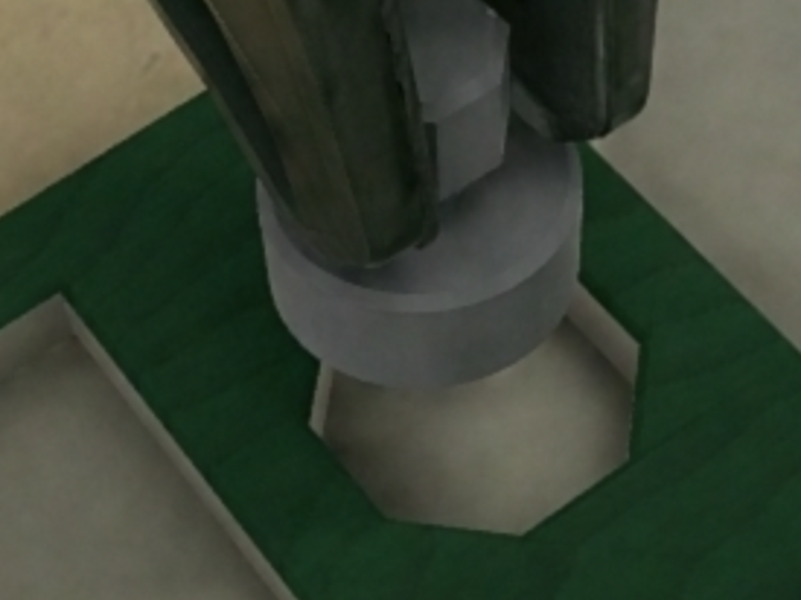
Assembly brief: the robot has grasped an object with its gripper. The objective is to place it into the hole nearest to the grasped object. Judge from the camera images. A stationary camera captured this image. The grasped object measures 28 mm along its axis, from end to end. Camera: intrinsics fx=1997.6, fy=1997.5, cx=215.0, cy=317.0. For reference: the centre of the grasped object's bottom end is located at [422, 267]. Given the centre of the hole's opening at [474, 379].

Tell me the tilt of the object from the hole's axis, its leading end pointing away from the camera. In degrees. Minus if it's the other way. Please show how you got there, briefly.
Leading end at [422, 267]
20 mm back along its center line: [413, 111]
If it were straight, that would be at [413, 129]
The difference has a component of 18.5 px farther from the camera
At about 10.6 px/mm, that's 18.5 / 10.6 = 1.7 mm
Its back end leans asin(1.7 / 20) = 5° that way, so its leading end points closer to the camera
Final answer: -5
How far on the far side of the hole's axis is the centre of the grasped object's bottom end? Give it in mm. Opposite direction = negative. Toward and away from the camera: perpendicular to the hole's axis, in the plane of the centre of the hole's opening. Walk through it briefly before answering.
Leading end at [422, 267], hole at [474, 379]
Gap along the axis ≈ 18.5 mm
Pushed straight in, it lands at [430, 373]
Its miss has a component of 8.7 px farther from the camera
Scale that way ≈ 9.48 px/mm
Offset = 8.7 / 9.48 = 0.9 mm
Final answer: 0.9
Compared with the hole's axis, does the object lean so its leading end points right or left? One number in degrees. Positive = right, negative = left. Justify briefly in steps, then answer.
Leading end at [422, 267]
20 mm back along its center line: [413, 111]
If it were straight, that would be at [413, 129]
The difference has a component of 1.3 px right
At about 13.14 px/mm, that's 1.3 / 13.14 = 0.1 mm
Its back end leans asin(0.1 / 20) = 0° that way
Final answer: 0
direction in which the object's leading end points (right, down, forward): [0.12, 0.58, 0.81]
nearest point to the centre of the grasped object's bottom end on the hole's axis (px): [470, 274]
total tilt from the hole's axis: 5°
